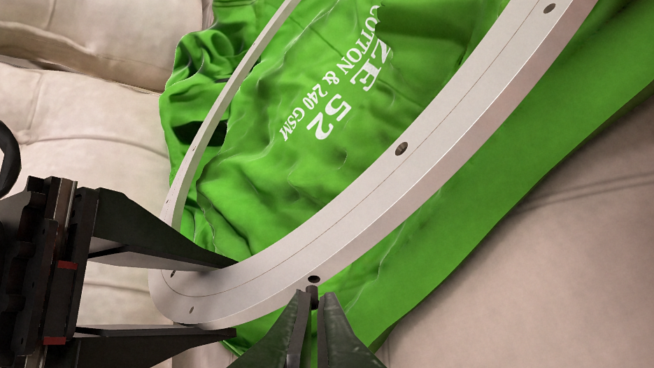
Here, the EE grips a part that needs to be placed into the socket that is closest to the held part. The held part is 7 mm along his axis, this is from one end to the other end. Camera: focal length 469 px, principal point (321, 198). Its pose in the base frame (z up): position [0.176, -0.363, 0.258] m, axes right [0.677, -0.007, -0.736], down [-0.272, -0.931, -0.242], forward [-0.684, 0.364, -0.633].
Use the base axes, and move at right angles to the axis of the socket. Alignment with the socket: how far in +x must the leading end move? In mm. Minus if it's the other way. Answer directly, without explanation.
-4.1
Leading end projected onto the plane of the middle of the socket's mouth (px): (312, 267)
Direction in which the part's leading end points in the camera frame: [-0.04, -0.66, 0.75]
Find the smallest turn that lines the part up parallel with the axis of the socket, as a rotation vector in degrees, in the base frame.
[-2, -2, -3]
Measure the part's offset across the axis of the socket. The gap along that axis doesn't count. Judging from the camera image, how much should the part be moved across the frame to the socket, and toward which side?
0.7 mm toward the right
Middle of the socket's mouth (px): (314, 279)
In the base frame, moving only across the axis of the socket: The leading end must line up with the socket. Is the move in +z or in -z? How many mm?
-z, 4.3 mm
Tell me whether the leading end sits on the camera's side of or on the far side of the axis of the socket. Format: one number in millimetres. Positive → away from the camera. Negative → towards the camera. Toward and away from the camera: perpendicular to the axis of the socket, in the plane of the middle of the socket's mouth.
-6.6
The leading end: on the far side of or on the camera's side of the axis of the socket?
Camera's side
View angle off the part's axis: 53°
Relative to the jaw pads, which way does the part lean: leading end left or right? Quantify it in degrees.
Left, 3°
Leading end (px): (311, 288)
